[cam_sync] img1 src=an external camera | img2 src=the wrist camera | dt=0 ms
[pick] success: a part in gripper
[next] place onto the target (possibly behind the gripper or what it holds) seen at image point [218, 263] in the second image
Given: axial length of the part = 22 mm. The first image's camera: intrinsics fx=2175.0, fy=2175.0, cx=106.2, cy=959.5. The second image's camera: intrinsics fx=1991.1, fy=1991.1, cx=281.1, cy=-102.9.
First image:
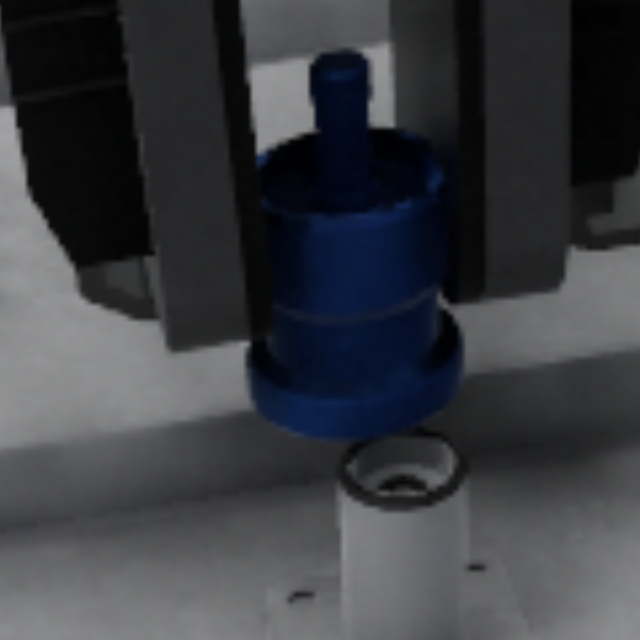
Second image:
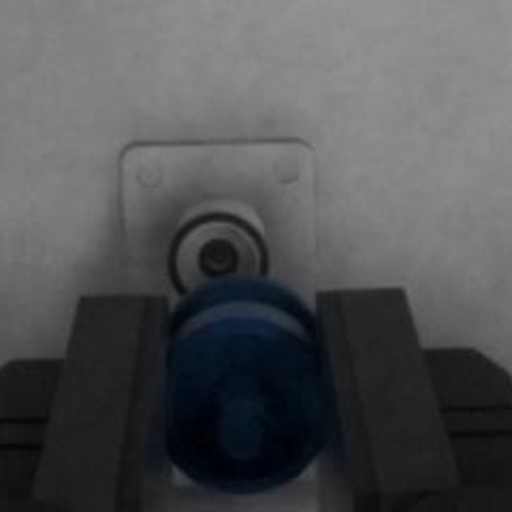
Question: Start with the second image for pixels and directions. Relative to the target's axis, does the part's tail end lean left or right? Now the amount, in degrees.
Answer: right, 0.1°
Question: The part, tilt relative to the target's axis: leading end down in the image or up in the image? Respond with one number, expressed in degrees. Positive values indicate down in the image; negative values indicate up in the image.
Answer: -3.9
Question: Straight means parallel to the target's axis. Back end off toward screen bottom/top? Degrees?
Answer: Toward screen bottom, 3.9°
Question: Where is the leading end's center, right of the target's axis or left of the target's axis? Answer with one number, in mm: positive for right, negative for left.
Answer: 1.8
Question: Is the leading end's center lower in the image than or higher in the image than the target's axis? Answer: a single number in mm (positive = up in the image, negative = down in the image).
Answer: -7.6
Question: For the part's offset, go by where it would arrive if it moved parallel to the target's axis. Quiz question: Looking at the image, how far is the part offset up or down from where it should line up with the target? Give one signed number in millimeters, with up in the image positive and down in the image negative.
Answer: -7.6 mm
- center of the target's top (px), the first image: x=402, y=462
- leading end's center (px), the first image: x=355, y=386
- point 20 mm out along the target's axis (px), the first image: x=397, y=183
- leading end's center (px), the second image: x=240, y=358
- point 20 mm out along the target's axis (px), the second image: x=216, y=298
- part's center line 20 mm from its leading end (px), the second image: x=242, y=425
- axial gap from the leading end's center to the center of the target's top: 1.0 mm
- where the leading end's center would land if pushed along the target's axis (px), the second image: x=240, y=356
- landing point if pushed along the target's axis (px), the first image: x=356, y=398
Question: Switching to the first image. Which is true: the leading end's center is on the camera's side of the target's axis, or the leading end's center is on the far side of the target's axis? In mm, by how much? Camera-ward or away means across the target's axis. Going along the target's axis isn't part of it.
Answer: far side, 7.3 mm
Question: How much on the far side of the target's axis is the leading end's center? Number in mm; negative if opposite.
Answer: 7.3
